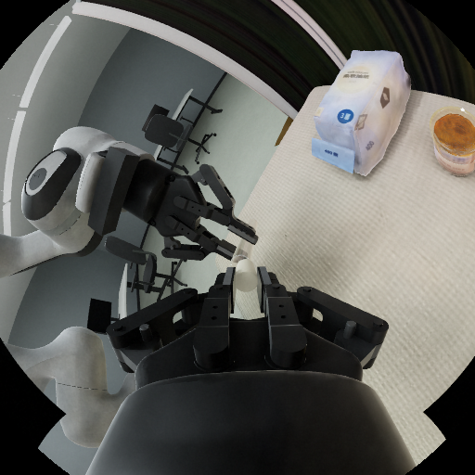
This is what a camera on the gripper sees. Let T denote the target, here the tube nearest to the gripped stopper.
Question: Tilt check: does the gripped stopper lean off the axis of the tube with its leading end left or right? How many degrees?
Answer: 6 degrees left
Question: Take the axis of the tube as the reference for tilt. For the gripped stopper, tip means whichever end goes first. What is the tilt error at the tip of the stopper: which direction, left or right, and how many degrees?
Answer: Left, 6°
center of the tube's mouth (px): (240, 264)
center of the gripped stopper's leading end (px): (245, 266)
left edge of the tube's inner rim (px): (231, 262)
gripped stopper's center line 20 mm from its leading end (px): (245, 276)
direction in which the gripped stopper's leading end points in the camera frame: [0.02, -0.27, 0.96]
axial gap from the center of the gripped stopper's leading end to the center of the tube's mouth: 6.2 mm
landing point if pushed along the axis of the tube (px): (246, 264)
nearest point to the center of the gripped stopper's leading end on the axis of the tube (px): (239, 267)
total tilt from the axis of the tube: 6 degrees
